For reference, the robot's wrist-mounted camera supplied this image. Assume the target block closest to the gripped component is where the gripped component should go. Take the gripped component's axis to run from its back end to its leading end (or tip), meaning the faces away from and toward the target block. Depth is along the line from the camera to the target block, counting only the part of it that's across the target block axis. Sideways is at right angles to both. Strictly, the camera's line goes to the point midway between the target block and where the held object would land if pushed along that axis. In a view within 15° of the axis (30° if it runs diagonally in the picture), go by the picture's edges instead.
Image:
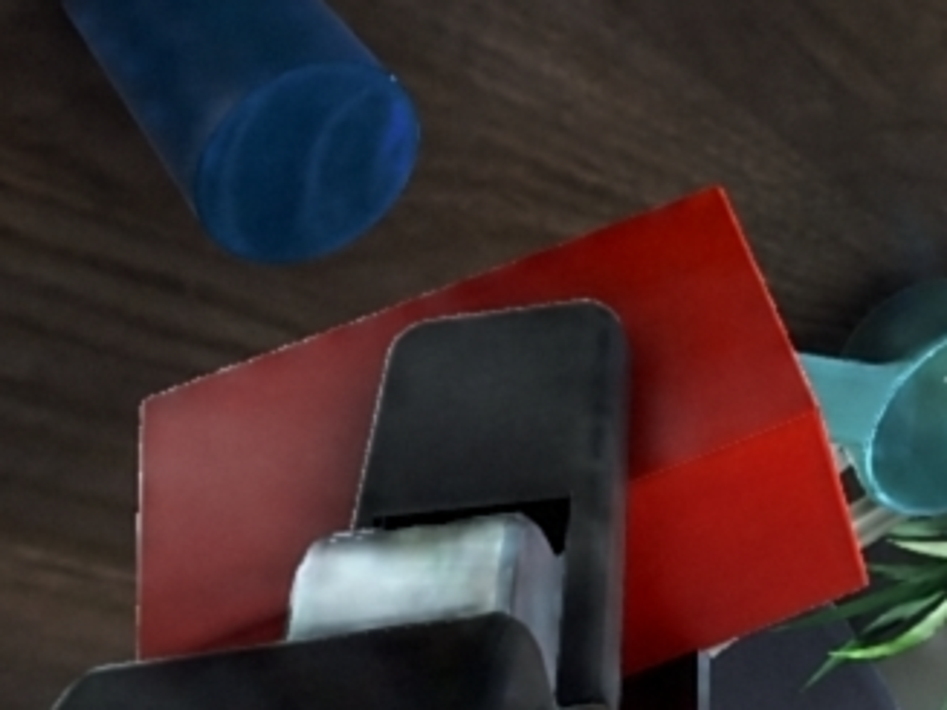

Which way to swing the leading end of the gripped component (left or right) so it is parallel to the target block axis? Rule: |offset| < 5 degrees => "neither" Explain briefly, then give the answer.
Leading end at (480, 378)
10 mm back along its center line: (496, 452)
If it were straight, that would be at (528, 438)
The difference has a component of 33.6 px left
At about 10.4 px/mm, that's 33.6 / 10.4 = 3.2 mm
Its back end leans asin(3.2 / 10) = 19° that way, so its leading end points right
Answer: Left
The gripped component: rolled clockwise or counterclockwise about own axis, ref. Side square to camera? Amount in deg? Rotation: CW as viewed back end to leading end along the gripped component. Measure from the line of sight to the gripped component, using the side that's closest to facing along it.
10 degrees counterclockwise
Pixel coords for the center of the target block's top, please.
(312, 166)
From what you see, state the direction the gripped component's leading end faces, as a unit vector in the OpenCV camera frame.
[-0.27, -0.57, 0.78]
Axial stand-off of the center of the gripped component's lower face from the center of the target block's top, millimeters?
43.7 mm
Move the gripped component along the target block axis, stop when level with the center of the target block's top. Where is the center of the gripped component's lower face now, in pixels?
(312, 165)
